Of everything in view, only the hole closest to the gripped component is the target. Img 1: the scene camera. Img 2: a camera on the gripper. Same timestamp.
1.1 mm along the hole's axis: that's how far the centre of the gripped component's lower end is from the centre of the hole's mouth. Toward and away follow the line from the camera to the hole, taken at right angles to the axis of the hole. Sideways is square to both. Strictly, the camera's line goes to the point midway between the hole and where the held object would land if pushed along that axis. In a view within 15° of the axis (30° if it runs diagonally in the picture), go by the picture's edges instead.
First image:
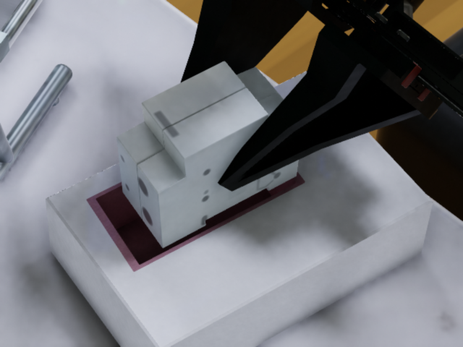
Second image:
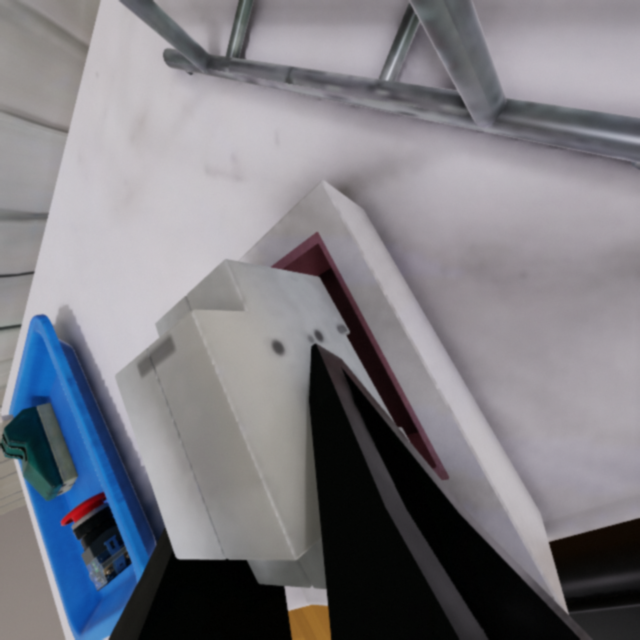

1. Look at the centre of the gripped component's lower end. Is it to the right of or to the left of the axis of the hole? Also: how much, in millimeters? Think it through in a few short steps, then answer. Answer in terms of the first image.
Leading end at [210, 184], hole at [196, 190]
Gap along the axis ≈ 1.1 mm
Pushed straight in, it lands at [210, 186]
Its miss has a component of 13.5 px to the right
Scale that way ≈ 2.43 px/mm
Offset = 13.5 / 2.43 = 5.6 mm
=> right, 5.6 mm
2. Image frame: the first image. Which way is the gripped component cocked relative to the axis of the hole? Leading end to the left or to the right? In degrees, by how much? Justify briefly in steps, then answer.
Leading end at [210, 184]
50 mm back along its center line: [215, 103]
If it were straight, that would be at [213, 105]
The difference has a component of 2.3 px to the right
At about 2.6 px/mm, that's 2.3 / 2.6 = 0.9 mm
Its back end leans asin(0.9 / 50) = 1° that way, so its leading end points to the left
=> left, 1°
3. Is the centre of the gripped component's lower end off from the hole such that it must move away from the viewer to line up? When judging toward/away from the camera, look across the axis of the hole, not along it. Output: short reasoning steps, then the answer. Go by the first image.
The first image: leading end at [210, 184], hole at [196, 190]
The second image: leading end at [329, 384], hole at [325, 366]
Let g be the gap along the axis, d the offset away from the first image's camera, and s the offset to the right in the first image
s ≈ 5.5 mm
In the first image it looks 2.6 mm out along the axis: 0.61 g + 0.79 d - 0.01 s = 2.6
In the second image it looks 1.4 mm out along the axis: 0.54 g - 0.7 d + 0.46 s = 1.4
Solving: g = 1.1 mm, d = 2.5 mm
=> no
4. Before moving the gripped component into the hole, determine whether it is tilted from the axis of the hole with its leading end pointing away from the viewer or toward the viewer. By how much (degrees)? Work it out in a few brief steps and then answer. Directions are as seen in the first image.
If it were straight, the gripped component would be seen about 38° from end-on
It's seen about 39° from end-on
Its back end leans 39 - 38 = 1° away from the viewer, so its leading end points toward the viewer
=> toward, 1°
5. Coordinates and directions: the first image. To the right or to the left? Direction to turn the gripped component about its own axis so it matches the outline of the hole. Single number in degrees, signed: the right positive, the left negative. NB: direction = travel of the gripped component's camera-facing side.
-1
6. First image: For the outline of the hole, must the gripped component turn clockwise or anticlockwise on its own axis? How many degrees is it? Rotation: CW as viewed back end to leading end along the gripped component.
clockwise, 1°
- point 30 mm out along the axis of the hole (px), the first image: [197, 144]
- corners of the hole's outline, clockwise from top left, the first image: [90, 201], [249, 122], [300, 180], [139, 264]
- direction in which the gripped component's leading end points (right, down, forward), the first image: [-0.05, 0.63, 0.77]
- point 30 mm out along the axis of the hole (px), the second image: [265, 394]
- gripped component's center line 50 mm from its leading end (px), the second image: [196, 471]
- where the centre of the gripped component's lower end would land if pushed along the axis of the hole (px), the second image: [330, 383]
